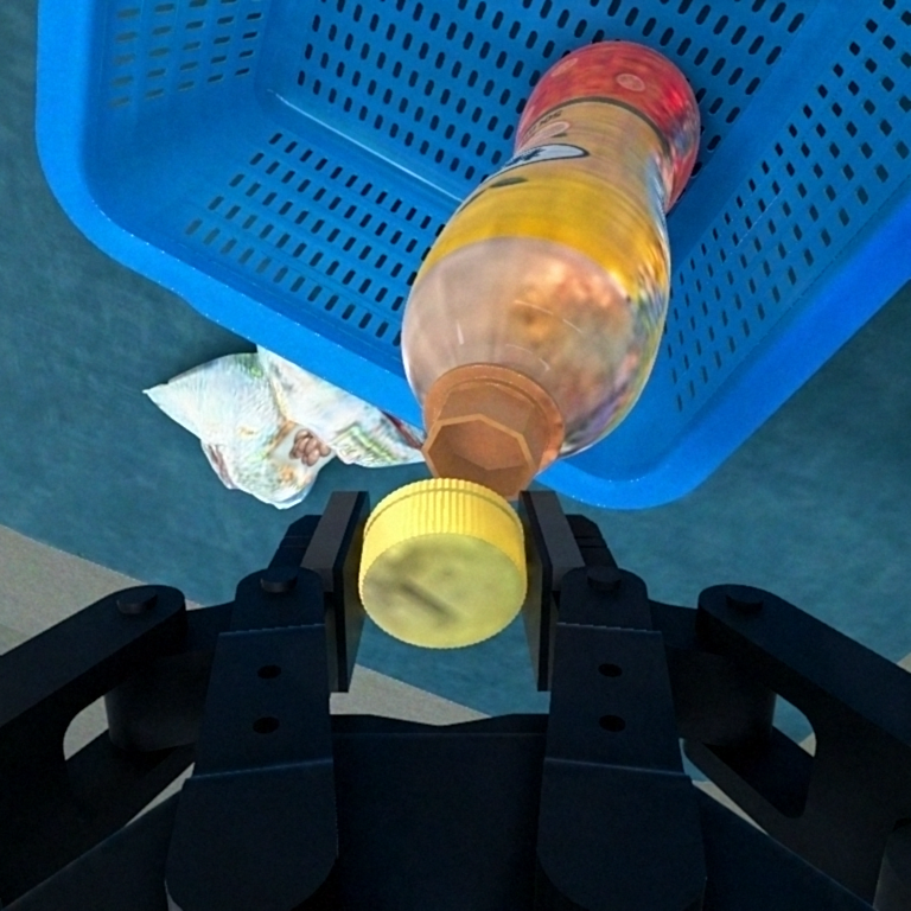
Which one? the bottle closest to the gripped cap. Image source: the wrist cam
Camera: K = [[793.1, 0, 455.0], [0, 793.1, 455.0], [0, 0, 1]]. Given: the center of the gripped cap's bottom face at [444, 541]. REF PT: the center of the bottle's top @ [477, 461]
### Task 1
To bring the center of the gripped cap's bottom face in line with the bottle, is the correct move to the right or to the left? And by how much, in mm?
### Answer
1 mm right
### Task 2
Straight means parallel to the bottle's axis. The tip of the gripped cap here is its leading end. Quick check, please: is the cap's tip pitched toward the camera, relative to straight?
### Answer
No
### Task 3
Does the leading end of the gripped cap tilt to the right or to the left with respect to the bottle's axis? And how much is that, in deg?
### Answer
14 degrees left
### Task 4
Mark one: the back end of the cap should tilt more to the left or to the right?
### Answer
left
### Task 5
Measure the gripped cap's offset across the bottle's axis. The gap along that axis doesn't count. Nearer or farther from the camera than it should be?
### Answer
farther
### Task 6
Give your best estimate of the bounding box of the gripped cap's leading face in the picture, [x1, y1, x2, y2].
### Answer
[363, 478, 524, 598]
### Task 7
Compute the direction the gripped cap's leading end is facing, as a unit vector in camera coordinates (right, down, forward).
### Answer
[-0.01, -0.58, 0.82]
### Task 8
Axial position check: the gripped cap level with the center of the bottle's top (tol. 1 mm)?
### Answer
no
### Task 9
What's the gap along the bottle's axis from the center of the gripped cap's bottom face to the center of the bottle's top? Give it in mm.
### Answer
22 mm
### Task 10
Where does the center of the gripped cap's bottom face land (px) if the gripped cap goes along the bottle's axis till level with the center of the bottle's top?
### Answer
[472, 466]
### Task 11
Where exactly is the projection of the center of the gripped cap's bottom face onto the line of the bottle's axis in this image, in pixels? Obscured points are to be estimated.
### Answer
[449, 536]
